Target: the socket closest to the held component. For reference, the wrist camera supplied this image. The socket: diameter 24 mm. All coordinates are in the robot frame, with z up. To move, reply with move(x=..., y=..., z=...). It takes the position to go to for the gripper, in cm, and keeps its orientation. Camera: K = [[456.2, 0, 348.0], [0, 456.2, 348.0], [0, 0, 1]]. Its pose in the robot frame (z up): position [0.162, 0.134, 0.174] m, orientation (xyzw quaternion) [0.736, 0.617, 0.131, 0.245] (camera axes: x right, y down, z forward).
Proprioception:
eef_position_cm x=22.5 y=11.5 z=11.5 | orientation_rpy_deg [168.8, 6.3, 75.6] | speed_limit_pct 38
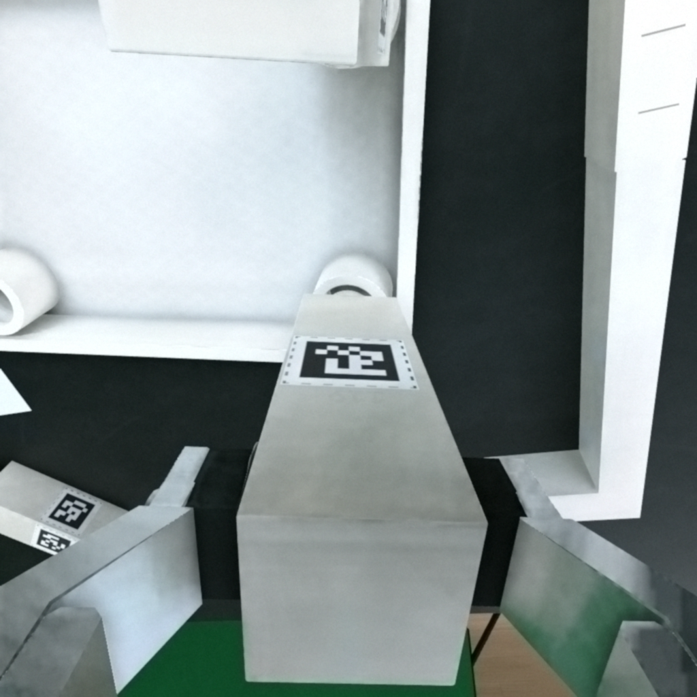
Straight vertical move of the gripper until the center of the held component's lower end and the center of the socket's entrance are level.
move(x=22.5, y=11.5, z=10.9)
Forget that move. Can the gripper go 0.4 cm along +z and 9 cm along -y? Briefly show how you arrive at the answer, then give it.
Now at x=22.5 y=11.5 z=11.5
Move by x=0.0 y=-9.0 z=0.4
x: 22.5 + 0.0 = 22.5
y: 11.5 - 9.0 = 2.5
z: 11.5 + 0.4 = 11.9
Final answer: move(x=22.5, y=2.5, z=11.9)
